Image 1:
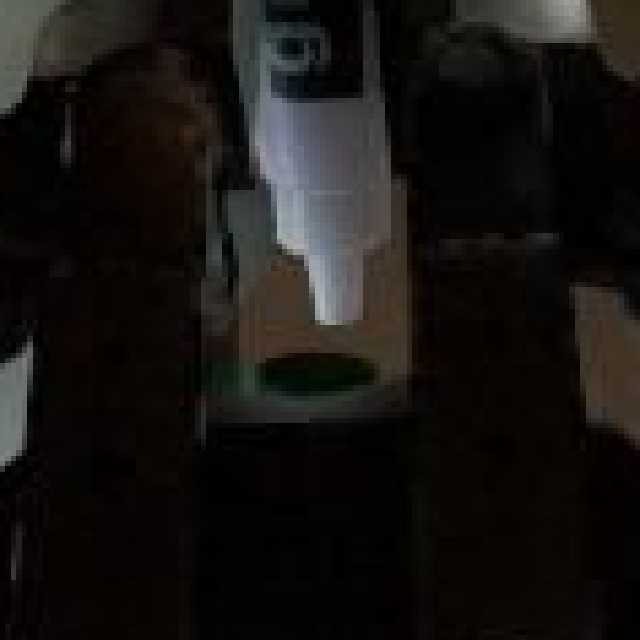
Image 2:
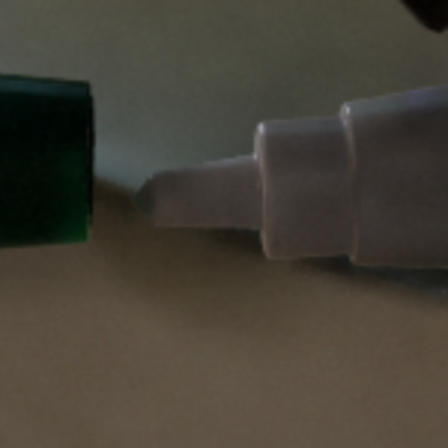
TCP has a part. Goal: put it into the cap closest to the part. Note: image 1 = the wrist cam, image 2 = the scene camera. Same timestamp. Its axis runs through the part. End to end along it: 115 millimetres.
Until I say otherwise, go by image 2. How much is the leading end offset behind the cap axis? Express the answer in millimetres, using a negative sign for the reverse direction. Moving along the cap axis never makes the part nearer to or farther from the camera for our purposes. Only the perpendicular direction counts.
-1
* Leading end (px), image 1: x=339, y=332
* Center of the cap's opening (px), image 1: x=316, y=371
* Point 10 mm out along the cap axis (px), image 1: x=318, y=291
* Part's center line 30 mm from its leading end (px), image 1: x=325, y=88
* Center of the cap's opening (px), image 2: x=90, y=162
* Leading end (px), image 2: x=131, y=201
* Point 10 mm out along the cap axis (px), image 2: x=197, y=164
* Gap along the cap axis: 4 mm
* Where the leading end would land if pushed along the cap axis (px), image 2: x=89, y=200
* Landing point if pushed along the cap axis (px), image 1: x=338, y=363

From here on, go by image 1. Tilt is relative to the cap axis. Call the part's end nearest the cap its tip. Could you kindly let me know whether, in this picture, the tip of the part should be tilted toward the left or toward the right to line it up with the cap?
The tip should be tilted toward the left.
